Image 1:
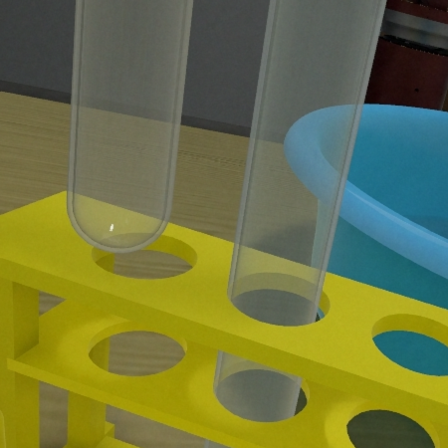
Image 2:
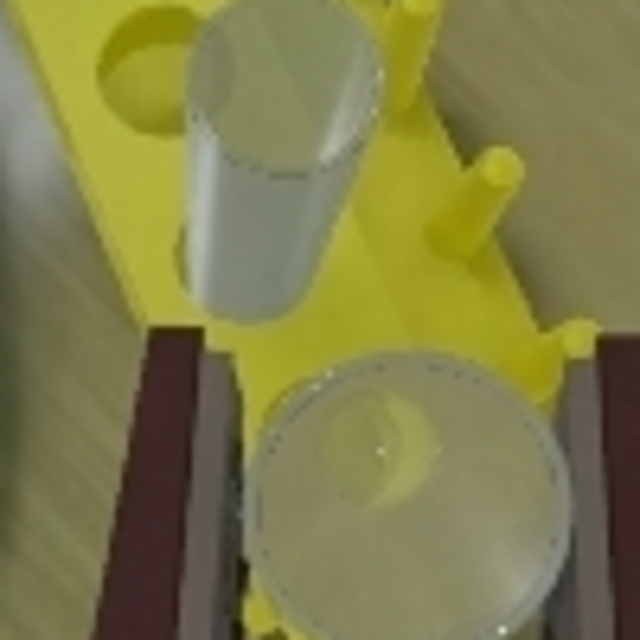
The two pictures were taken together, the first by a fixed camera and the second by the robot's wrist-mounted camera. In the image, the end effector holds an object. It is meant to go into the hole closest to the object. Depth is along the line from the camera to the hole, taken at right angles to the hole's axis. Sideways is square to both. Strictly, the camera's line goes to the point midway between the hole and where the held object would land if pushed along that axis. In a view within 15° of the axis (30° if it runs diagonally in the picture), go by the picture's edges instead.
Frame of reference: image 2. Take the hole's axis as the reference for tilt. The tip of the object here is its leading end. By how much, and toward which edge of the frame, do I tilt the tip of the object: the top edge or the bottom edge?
5° toward the bottom edge
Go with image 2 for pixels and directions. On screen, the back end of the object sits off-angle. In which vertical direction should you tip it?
Up
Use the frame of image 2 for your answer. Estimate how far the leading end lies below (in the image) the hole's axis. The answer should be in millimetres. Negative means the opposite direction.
1
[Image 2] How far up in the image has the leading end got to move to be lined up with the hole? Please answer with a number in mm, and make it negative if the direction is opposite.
1
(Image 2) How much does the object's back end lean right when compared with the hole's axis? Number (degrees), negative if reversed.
-4
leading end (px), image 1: (117, 249)
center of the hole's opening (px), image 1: (146, 254)
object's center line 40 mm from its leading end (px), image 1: (132, 54)
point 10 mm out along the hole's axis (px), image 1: (149, 213)
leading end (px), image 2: (374, 446)
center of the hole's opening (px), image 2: (330, 443)
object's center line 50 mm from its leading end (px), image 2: (378, 454)
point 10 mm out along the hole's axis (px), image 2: (334, 439)
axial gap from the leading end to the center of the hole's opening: 2 mm
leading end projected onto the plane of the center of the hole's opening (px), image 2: (373, 447)
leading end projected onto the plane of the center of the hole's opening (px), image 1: (116, 260)
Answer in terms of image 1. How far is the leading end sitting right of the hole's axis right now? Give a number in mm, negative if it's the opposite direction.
-6
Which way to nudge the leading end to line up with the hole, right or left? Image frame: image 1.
right
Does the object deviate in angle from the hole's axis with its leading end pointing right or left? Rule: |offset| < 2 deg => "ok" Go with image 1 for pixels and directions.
ok
